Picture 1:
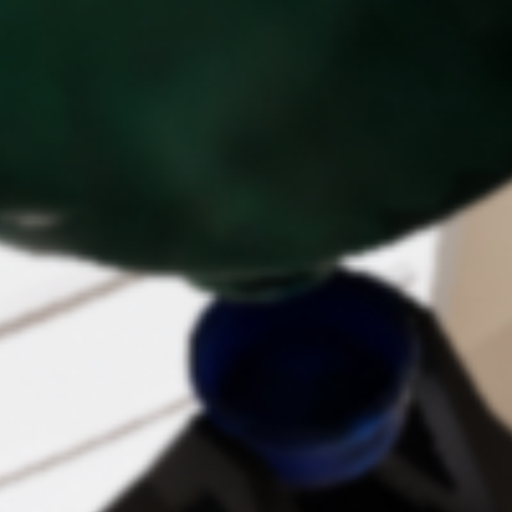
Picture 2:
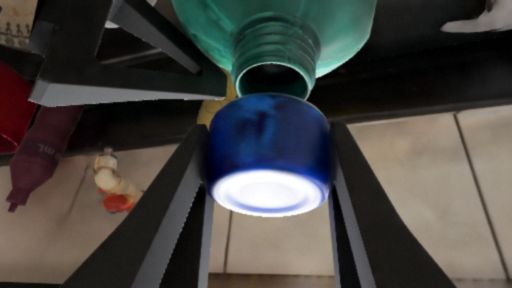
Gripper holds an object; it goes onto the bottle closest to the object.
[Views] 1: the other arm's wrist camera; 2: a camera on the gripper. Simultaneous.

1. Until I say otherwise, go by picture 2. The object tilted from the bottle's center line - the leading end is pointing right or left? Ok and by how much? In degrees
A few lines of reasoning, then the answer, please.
Leading end at (269, 132)
20 mm back along its center line: (266, 195)
If it were straight, that would be at (265, 196)
The difference has a component of 1.7 px right
At about 3.87 px/mm, that's 1.7 / 3.87 = 0.4 mm
Its rear end leans asin(0.4 / 20) = 1° that way, so its leading end points left
So: 1° left

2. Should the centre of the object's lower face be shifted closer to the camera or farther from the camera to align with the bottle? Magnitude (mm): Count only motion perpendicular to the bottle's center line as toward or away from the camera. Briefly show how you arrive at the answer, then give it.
Picture 2: leading end at (269, 132), bottle at (272, 89)
Picture 1: leading end at (300, 344), bottle at (255, 226)
Let g be the gap along the axis, d the offset away from picture 2's camera, and s the offset to the right in picture 2
s ≈ -0.1 mm
In picture 2 it looks 12.4 mm out along the axis: 0.75 g + 0.66 d = 12.4
In picture 1 it looks 19.0 mm out along the axis: 0.65 g - 0.52 d - 0.55 s = 19.0
Solving: g = 23.1 mm, d = -7.5 mm
So: 7.5 mm farther

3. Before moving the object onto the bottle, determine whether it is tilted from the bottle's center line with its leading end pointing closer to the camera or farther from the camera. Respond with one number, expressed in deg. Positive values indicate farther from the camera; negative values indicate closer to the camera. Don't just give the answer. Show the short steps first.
If it were straight, the object would be seen about 56° from end-on
It's seen about 54° from end-on
Its rear end leans 56 - 54 = 2° closer to the camera, so its leading end points farther from the camera
So: 2

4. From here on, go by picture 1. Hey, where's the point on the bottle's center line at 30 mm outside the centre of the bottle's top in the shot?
(263, 344)

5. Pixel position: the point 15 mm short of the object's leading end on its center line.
(305, 393)

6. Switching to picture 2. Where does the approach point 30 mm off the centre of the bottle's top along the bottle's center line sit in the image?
(267, 164)

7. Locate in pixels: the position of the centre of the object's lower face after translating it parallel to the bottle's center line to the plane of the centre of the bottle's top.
(273, 74)

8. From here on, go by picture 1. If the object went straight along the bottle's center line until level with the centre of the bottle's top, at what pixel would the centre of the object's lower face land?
(297, 251)

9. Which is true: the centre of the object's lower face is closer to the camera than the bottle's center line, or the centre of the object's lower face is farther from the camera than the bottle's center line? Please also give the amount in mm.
4.9 mm closer
